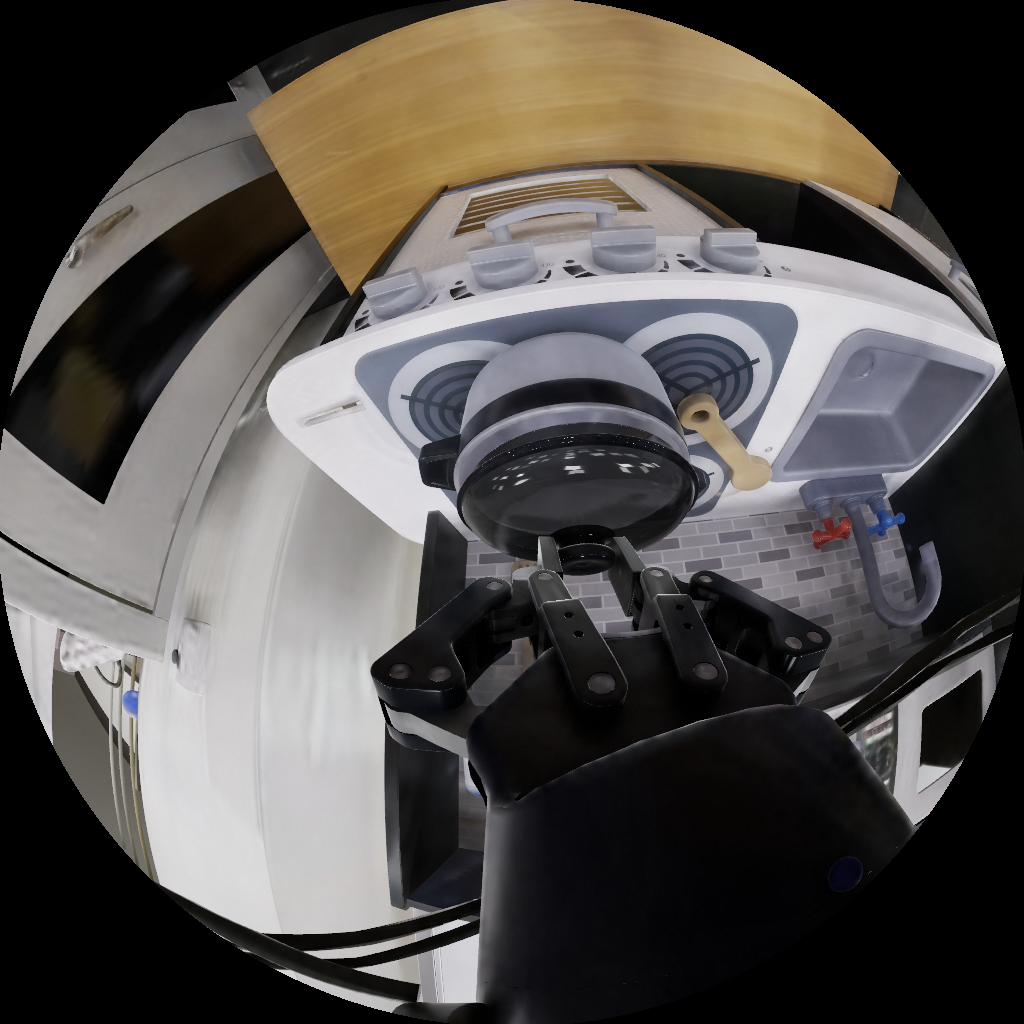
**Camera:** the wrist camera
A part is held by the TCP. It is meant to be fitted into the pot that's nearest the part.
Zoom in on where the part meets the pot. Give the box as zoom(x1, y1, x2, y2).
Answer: zoom(340, 250, 800, 710)
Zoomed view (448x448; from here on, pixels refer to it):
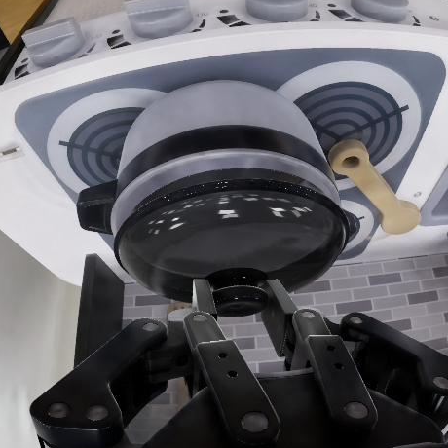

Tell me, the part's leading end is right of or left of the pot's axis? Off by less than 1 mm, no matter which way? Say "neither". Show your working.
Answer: Leading end at [231, 237], pot at [227, 232]
Gap along the axis ≈ 5.0 mm
Pushed straight in, it lands at [230, 228]
Its miss has a component of 3.5 px right
Scale that way ≈ 1.87 px/mm
Offset = 3.5 / 1.87 = 1.9 mm
Answer: right

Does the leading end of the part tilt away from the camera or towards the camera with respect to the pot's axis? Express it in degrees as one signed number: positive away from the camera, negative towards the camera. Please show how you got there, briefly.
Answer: If it were straight, the part would be seen about 61° from end-on
It's seen about 61° from end-on
Its back end leans 61 - 61 = 0°
Answer: 0

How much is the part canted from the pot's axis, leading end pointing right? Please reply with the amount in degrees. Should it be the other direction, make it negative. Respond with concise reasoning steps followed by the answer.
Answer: Leading end at [231, 237]
30 mm back along its center line: [236, 291]
If it were straight, that would be at [235, 291]
The difference has a component of 0.4 px right
At about 2.06 px/mm, that's 0.4 / 2.06 = 0.2 mm
Its back end leans asin(0.2 / 30) = 0° that way
Answer: 0

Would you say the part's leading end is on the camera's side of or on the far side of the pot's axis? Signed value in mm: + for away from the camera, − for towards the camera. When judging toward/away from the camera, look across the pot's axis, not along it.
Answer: -3.5

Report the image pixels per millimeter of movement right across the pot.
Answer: 1.9

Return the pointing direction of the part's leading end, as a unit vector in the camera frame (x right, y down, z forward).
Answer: [0.01, -0.89, 0.45]

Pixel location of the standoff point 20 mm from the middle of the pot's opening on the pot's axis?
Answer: [230, 266]
